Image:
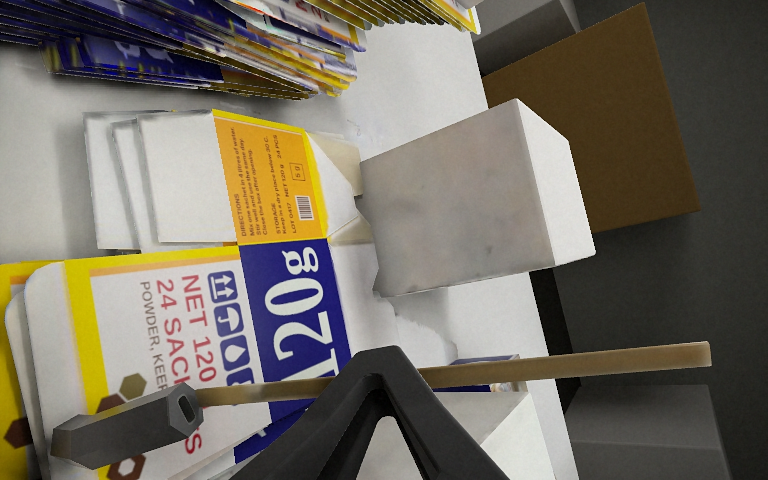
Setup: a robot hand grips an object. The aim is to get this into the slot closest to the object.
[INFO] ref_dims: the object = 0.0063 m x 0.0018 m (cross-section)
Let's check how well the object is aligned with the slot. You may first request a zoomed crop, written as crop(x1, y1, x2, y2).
crop(160, 340, 280, 460)
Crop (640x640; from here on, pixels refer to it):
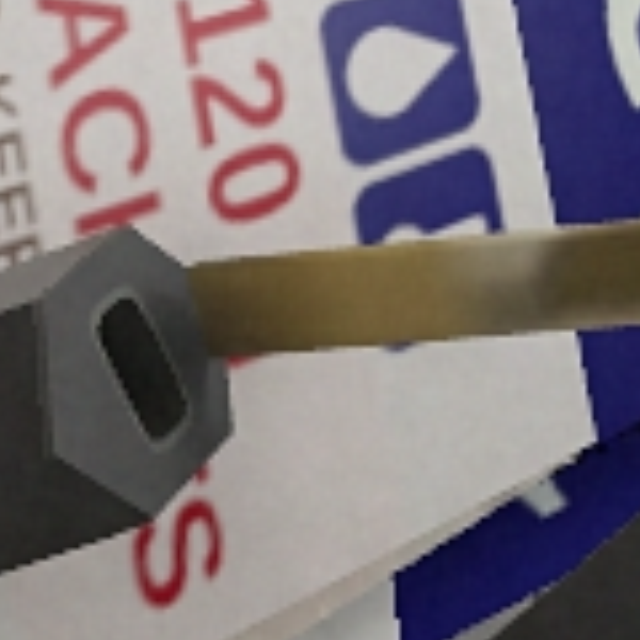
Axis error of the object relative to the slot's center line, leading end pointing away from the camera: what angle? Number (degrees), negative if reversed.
1
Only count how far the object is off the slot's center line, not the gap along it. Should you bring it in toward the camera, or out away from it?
In toward the camera
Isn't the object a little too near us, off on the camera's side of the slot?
No
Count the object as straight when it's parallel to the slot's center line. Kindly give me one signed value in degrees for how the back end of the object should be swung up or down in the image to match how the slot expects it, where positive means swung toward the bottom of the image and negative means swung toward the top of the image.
-12°
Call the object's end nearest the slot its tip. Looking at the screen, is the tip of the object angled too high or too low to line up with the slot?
Too high
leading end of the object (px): (206, 310)
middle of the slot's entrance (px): (142, 368)
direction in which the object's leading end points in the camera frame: [-0.96, 0.16, 0.24]
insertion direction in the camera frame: [-0.92, 0.36, 0.18]
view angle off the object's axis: 51 degrees
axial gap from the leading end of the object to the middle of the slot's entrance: 2 mm
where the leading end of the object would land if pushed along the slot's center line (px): (176, 320)
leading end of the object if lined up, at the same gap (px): (173, 357)
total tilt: 12 degrees
